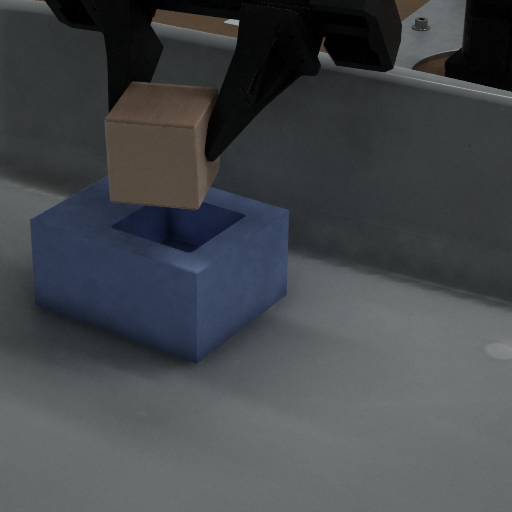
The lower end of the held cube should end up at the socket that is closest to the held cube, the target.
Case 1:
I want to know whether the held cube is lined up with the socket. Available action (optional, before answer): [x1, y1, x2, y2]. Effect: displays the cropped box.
[30, 20, 300, 290]
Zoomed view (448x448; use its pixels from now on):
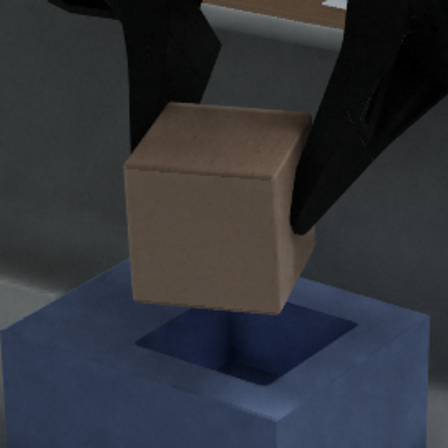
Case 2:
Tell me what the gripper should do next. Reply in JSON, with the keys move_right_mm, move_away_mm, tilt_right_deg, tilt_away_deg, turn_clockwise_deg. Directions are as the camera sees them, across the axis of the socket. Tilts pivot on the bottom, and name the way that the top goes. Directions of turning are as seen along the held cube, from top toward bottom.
{"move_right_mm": 6.1, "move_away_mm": 11.8, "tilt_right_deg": 2, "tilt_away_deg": 2, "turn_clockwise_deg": 21}
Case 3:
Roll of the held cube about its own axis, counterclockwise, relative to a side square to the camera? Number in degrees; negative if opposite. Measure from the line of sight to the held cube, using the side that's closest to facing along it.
-17
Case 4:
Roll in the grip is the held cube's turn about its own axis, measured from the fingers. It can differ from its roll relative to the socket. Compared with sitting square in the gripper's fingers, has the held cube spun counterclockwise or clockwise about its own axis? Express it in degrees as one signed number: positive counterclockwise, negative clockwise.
9
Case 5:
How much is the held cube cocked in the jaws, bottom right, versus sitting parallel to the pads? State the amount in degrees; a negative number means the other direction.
0
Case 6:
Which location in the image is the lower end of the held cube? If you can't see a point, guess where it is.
(226, 275)
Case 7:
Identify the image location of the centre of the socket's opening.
(247, 333)
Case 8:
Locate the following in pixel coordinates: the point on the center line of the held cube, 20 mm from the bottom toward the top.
(223, 214)
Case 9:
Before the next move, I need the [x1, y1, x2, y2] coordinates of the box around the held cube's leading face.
[131, 234, 316, 317]
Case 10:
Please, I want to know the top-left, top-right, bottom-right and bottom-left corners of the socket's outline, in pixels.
(131, 343), (229, 284), (360, 323), (265, 387)
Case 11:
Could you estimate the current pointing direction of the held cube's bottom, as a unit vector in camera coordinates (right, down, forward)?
[0.01, 0.86, 0.50]
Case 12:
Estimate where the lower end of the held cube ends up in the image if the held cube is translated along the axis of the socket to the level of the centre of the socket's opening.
(227, 351)
